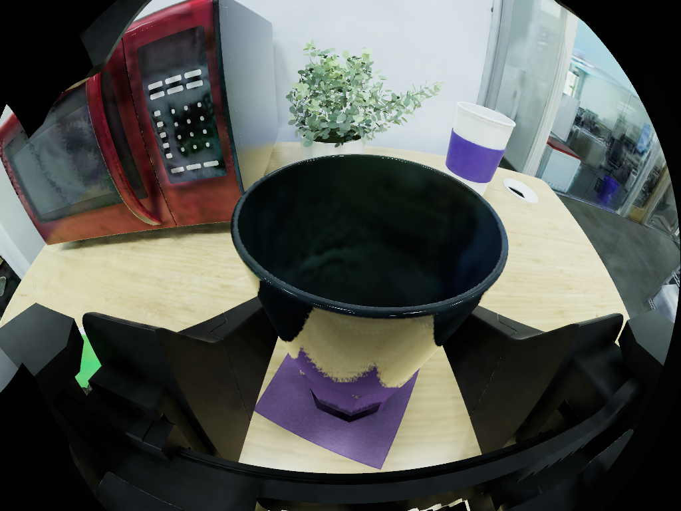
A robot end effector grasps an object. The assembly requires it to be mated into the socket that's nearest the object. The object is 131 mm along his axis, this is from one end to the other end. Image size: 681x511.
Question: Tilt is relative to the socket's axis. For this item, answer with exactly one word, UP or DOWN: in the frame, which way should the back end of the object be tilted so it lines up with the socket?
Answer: DOWN

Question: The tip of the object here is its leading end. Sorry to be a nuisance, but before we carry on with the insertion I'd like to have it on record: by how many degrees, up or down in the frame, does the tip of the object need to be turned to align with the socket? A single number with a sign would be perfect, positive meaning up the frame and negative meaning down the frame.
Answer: +6°

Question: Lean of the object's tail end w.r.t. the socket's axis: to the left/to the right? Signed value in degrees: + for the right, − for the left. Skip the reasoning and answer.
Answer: -1

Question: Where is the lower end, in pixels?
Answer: [351, 378]

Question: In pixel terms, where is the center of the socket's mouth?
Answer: [350, 379]

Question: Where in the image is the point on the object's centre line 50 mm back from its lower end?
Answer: [356, 344]

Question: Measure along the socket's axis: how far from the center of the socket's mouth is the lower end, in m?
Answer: Unclear when looking along the axis: about 0.0000 to 0.0150 m. A look from the side would help.

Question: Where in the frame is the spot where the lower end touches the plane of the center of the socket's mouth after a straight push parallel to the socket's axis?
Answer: [350, 379]

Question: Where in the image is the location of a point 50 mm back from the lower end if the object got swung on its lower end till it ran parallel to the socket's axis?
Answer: [357, 353]
